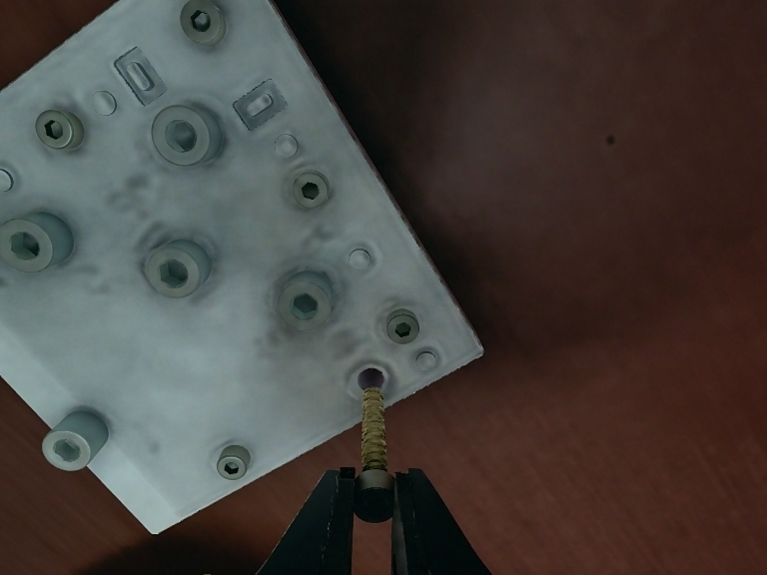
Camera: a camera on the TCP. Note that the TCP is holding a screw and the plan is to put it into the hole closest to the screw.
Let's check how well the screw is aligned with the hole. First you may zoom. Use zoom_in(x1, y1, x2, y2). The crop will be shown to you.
zoom_in(240, 350, 430, 540)
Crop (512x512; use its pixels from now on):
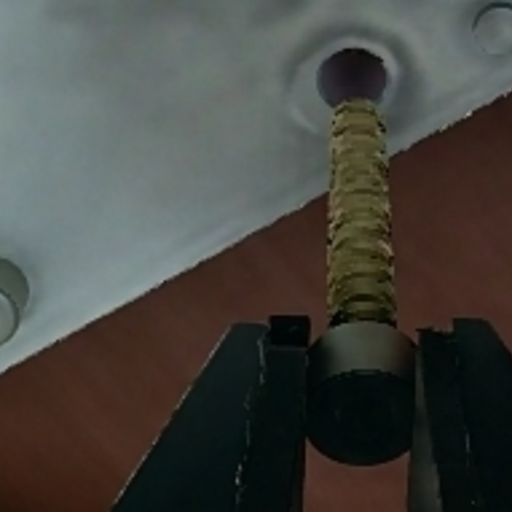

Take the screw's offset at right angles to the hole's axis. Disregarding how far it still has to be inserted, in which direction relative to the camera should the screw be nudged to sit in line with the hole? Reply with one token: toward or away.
away

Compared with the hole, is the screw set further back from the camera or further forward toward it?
Further forward

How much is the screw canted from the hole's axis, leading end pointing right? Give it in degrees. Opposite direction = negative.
-1

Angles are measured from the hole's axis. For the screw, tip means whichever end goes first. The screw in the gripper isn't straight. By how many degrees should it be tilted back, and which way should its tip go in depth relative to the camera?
4°, tip away from the camera

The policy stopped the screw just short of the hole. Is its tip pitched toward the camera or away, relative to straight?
Its tip is pitched toward the camera.
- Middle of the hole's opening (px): (353, 80)
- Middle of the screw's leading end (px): (357, 115)
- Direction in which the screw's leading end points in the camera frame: [-0.03, -0.38, 0.93]
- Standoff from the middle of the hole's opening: 12 mm
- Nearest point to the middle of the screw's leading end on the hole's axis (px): (351, 147)
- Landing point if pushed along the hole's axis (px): (358, 50)
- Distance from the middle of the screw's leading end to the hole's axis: 3 mm
